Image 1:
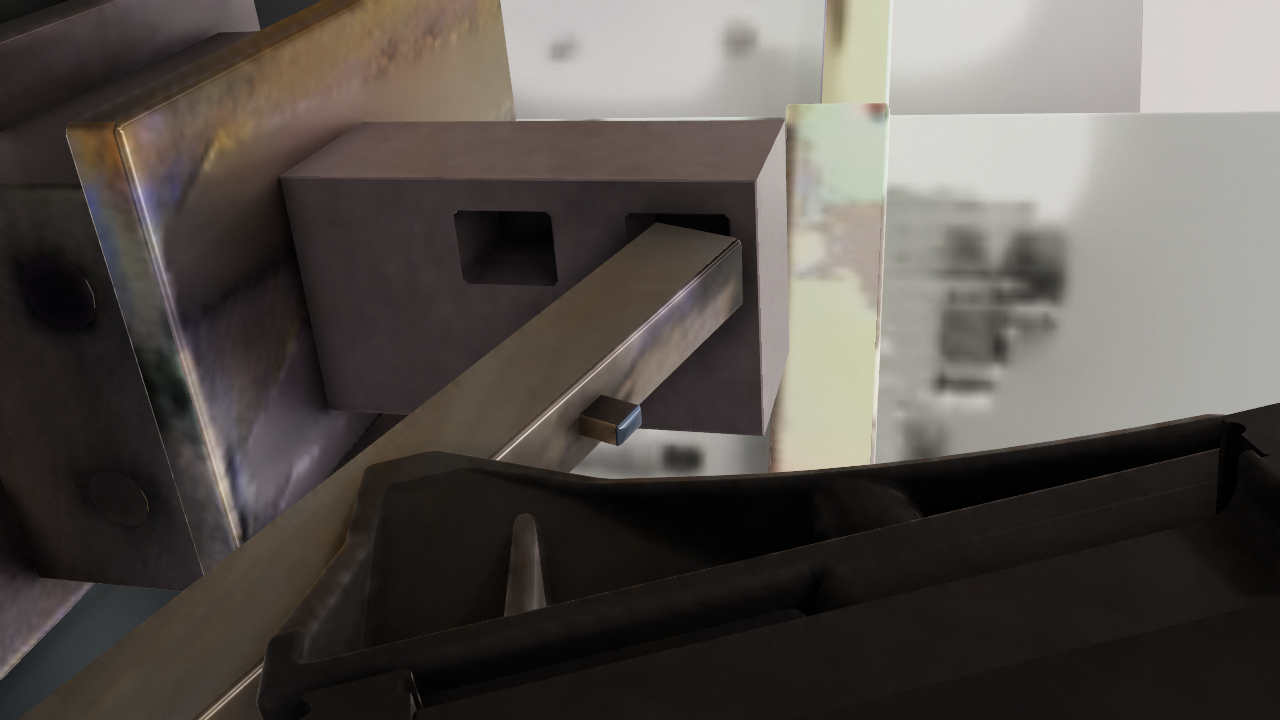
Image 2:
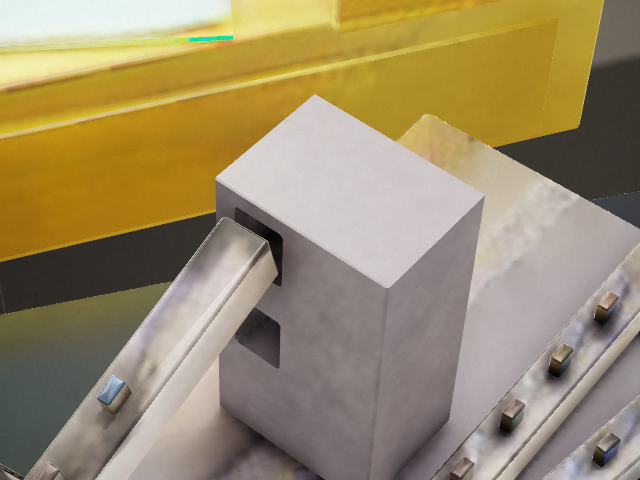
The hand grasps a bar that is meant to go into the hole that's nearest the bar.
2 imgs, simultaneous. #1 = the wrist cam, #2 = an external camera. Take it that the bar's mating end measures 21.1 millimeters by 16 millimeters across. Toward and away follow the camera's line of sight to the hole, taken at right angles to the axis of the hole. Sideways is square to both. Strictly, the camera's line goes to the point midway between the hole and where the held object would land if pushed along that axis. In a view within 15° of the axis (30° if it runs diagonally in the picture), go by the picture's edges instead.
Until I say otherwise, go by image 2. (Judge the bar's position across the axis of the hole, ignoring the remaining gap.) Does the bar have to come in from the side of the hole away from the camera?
No
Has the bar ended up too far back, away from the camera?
No
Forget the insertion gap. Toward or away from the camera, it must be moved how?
Away from the camera
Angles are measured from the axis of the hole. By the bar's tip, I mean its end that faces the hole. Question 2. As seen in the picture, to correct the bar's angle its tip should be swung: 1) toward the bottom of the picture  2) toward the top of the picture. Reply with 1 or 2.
1
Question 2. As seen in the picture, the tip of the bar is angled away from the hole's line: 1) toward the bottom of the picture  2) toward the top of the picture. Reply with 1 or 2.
2
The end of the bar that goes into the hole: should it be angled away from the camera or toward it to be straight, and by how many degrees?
Away from the camera, 14°
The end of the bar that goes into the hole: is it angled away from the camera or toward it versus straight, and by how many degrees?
Toward the camera, 14°
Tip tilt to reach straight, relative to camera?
14° away from the camera.
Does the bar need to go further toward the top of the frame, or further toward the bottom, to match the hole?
Further toward the bottom
